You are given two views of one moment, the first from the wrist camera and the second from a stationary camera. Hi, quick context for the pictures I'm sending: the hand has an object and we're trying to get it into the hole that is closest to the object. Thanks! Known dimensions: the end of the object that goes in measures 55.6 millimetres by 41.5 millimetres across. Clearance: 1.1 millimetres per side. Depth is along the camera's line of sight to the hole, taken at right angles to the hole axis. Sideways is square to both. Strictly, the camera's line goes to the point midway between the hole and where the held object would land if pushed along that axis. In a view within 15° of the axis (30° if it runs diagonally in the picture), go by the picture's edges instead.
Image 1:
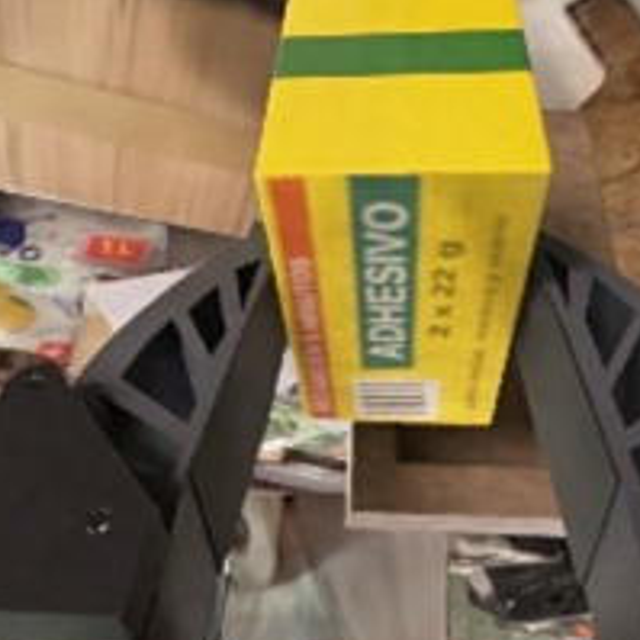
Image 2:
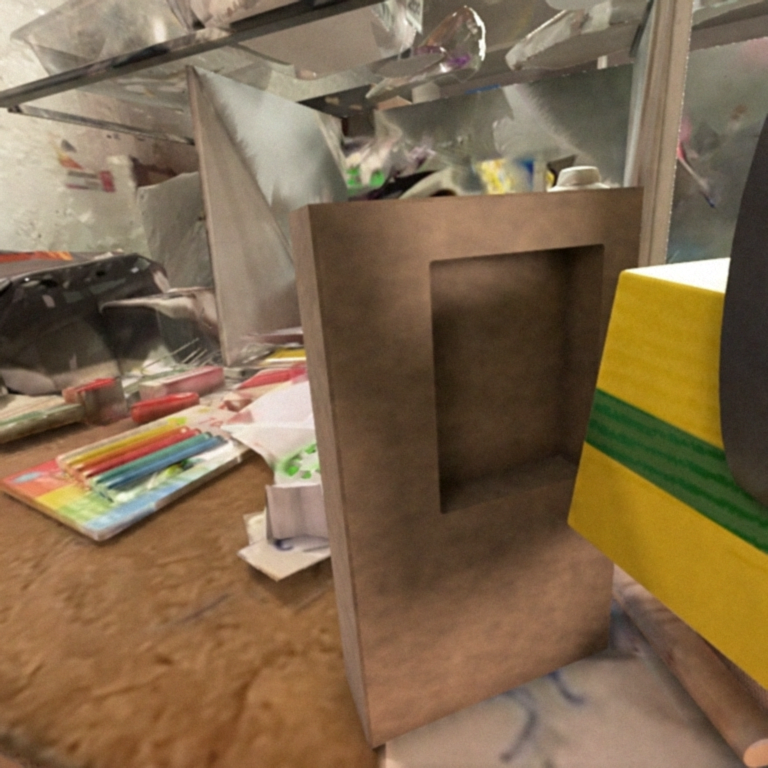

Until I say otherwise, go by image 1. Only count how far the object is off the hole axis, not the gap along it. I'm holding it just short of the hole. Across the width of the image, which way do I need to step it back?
To the right.
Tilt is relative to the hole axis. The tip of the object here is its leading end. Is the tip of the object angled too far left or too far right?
Too far right
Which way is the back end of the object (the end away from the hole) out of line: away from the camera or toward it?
Away from the camera
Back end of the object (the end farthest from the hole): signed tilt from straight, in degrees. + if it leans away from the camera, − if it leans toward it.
6°
